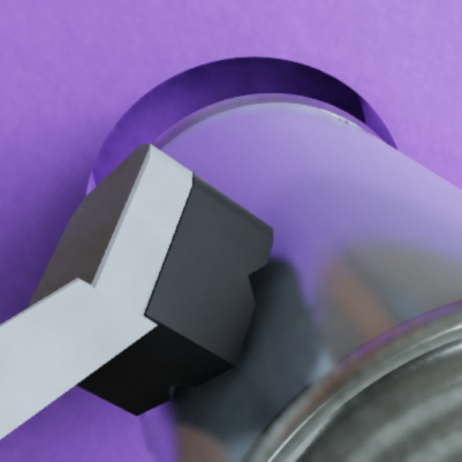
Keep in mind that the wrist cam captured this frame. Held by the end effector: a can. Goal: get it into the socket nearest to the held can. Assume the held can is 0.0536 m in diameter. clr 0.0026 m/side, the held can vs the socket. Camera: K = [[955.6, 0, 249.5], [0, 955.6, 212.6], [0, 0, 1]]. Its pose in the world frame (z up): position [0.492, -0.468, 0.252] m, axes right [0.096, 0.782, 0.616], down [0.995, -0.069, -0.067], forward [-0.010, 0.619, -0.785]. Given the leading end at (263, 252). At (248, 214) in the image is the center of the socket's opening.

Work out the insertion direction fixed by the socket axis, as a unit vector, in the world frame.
[-0.43, 0.50, -0.76]
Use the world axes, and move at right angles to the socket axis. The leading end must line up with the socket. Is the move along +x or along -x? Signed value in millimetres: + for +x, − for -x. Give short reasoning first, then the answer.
Move right ≈ -0.7 mm, along [-0.19, 0.77, 0.61]
Move farther from the camera ≈ 0.4 mm, along [0.89, 0.40, -0.23]
x: -0.7 × -0.19 + 0.4 × 0.89 = 0.5 mm
So: 0.5
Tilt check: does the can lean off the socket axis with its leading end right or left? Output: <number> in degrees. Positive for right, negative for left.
-7
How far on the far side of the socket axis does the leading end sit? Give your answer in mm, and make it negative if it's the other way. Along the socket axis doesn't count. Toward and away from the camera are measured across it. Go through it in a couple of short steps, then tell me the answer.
Leading end at (263, 252), socket at (248, 214)
Gap along the axis ≈ 16.8 mm
Pushed straight in, it lands at (251, 211)
Its miss has a component of 2.2 px closer to the camera
Scale that way ≈ 4.98 px/mm
Offset = 2.2 / 4.98 = 0.4 mm
So: -0.4
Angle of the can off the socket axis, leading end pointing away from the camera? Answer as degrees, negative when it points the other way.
5
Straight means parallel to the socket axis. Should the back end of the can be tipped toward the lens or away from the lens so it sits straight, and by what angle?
Away from the lens, 5°
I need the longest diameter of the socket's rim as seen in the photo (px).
323 px
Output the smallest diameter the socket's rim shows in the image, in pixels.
292 px
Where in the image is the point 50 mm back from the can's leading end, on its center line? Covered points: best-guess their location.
(362, 390)
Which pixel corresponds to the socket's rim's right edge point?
(403, 169)
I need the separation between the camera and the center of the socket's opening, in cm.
17.4 cm
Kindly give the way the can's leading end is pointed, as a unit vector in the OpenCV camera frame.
[-0.22, -0.28, 0.93]
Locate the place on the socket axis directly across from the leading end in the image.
(260, 256)
